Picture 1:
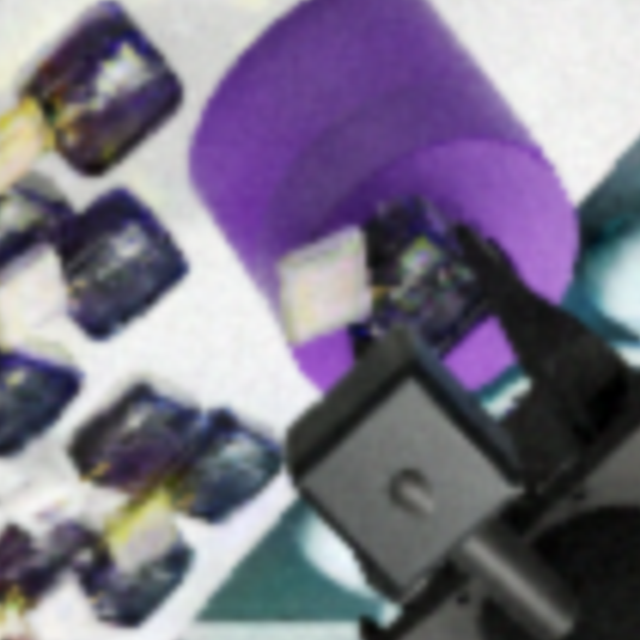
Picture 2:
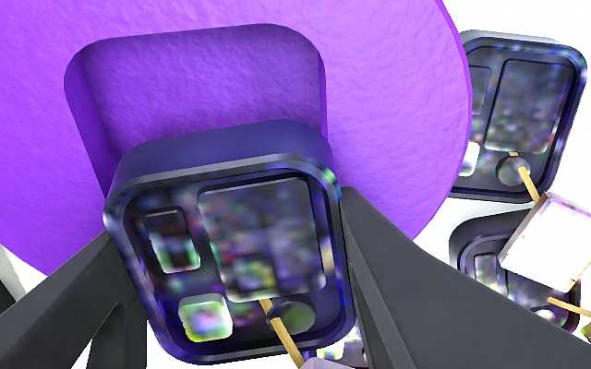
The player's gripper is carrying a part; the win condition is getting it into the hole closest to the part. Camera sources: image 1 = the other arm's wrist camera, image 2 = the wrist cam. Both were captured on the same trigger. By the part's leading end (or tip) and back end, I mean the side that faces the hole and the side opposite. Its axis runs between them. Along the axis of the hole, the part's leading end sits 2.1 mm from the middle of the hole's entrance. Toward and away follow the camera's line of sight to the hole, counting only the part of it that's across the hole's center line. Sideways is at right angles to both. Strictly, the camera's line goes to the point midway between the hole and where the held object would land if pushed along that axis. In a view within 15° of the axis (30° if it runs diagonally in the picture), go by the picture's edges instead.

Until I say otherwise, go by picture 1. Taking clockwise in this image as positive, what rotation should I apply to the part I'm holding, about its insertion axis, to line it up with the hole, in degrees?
+4°
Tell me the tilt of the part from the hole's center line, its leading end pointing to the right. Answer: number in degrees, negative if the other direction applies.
-1
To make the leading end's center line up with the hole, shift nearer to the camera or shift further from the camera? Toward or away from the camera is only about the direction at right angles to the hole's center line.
Further
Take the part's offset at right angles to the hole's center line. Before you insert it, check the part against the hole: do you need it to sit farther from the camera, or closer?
Farther
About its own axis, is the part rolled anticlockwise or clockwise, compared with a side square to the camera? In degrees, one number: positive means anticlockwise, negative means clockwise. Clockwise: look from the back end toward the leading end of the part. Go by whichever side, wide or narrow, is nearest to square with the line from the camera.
15
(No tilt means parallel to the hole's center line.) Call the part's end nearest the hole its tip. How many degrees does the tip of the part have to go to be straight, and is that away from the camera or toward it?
5°, away from the camera
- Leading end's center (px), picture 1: (400, 266)
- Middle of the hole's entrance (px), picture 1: (435, 283)
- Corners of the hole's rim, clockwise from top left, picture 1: (335, 286), (444, 184), (531, 280), (425, 375)
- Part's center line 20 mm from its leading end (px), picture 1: (432, 320)
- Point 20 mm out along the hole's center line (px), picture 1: (463, 334)
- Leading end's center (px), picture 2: (241, 231)
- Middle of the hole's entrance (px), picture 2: (212, 161)
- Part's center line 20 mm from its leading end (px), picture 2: (240, 307)
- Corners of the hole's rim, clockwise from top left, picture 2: (44, 44), (323, 17), (331, 245), (131, 266)
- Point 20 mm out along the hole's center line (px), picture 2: (208, 241)
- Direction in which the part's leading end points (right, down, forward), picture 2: [-0.07, -0.58, 0.81]
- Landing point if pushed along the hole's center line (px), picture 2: (241, 224)
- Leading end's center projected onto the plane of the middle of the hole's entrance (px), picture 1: (397, 261)
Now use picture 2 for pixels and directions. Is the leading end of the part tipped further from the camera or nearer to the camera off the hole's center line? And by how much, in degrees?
Further, 5 deg
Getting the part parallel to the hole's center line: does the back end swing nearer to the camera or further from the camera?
Further
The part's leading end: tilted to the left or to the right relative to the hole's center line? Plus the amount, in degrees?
Right, 1 deg
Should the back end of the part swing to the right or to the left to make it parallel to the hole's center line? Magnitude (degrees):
Right, 1 deg
